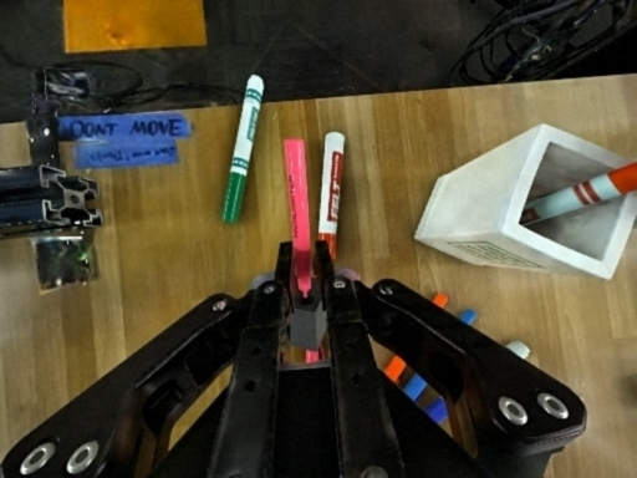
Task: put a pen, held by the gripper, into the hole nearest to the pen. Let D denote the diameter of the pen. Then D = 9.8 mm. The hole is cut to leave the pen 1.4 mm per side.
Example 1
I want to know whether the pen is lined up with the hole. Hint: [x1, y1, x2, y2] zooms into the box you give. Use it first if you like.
[240, 220, 370, 350]
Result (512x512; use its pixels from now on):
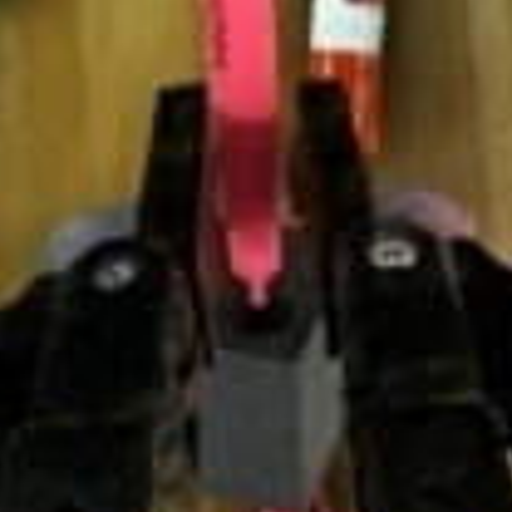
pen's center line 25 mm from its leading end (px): (250, 188)
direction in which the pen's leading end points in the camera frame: [0.02, 0.87, 0.49]
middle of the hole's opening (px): (257, 312)
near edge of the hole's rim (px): (259, 336)

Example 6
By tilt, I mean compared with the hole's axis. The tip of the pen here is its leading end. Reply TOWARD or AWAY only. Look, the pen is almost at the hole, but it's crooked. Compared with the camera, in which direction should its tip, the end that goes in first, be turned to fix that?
TOWARD

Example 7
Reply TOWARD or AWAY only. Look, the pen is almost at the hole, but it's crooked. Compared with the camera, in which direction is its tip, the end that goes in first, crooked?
AWAY
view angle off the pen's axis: 45 deg
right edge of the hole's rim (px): (294, 309)
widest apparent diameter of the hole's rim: 73 px
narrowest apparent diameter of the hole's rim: 45 px
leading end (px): (259, 304)
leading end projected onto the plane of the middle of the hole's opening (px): (259, 312)
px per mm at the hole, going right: 5.8
